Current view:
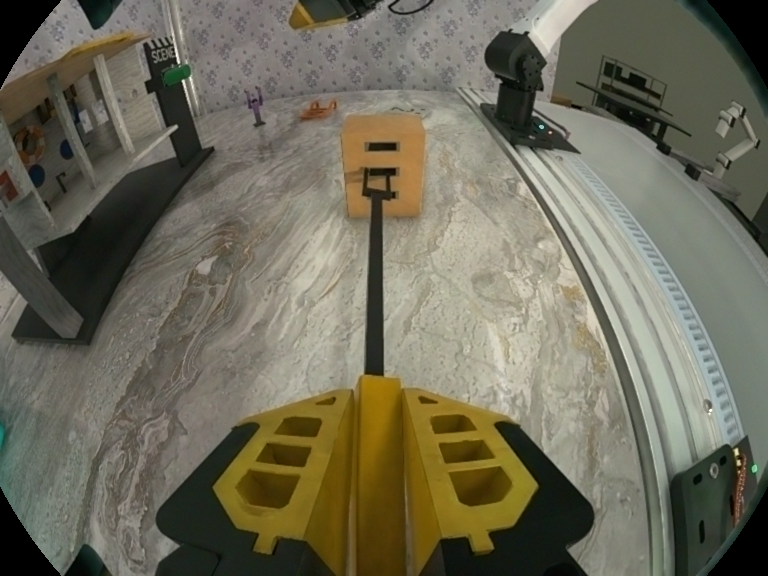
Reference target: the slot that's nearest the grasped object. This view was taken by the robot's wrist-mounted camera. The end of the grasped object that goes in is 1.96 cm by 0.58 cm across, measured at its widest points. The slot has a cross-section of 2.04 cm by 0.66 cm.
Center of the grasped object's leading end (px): (377,172)
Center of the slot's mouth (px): (382,171)
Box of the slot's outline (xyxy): [368, 168, 396, 176]
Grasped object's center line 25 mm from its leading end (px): (376,188)
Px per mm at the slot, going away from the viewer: 1.2
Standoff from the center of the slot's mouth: 0 mm
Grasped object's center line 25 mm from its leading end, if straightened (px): (376,188)
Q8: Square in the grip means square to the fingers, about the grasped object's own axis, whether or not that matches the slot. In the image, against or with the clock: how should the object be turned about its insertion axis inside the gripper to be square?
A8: against the clock
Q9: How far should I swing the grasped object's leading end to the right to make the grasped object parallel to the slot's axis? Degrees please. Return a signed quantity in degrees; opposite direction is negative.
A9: 0
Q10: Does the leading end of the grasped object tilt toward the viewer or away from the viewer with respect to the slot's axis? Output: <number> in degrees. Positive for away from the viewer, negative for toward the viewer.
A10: 1
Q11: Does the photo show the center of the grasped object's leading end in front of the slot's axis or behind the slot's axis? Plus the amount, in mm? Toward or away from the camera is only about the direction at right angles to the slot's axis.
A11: 0 mm
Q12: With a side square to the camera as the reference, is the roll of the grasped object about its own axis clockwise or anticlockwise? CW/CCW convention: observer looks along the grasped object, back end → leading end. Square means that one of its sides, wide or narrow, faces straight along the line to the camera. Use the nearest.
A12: Clockwise
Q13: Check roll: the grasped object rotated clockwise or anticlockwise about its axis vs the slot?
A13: Clockwise
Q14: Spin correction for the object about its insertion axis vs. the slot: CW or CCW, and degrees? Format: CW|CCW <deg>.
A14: CCW 13
